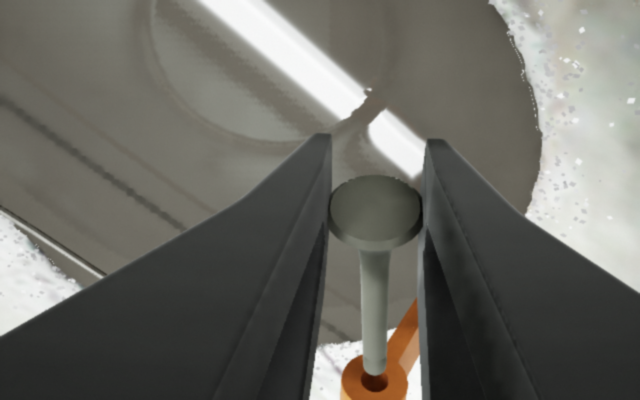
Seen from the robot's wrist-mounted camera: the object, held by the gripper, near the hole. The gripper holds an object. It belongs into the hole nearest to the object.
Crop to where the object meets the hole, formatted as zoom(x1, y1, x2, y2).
zoom(280, 190, 490, 400)
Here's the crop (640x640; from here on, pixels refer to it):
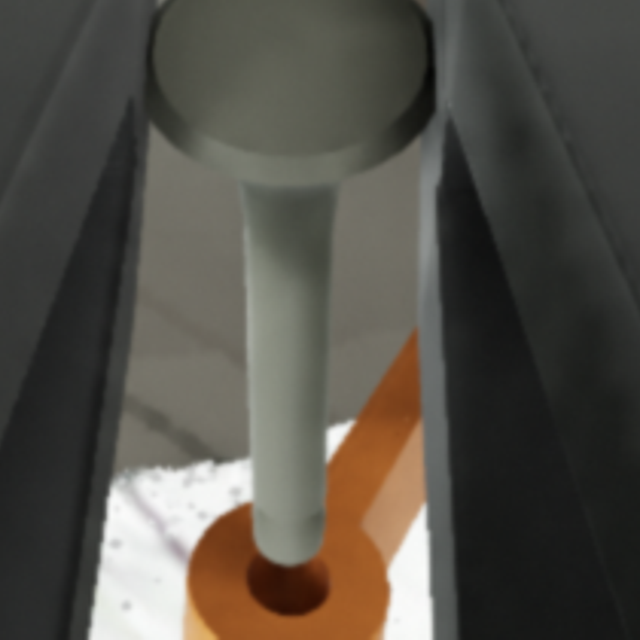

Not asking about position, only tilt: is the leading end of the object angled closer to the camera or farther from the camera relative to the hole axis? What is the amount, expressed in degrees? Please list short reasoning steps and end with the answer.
If it were straight, the object would be seen about 36° from end-on
It's seen about 29° from end-on
Its back end leans 36 - 29 = 7° closer to the camera, so its leading end points farther from the camera
So: farther, 7 degrees
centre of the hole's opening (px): [288, 579]
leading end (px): [289, 533]
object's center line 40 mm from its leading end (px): [289, 169]
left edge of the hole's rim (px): [246, 573]
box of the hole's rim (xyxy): [246, 544, 331, 616]
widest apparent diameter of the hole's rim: 85 px
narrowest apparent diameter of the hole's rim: 71 px
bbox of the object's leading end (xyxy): [253, 502, 324, 566]
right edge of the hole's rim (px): [331, 586]
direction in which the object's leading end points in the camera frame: [0.06, 0.67, 0.74]
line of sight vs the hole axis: 35 degrees
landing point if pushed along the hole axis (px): [282, 584]
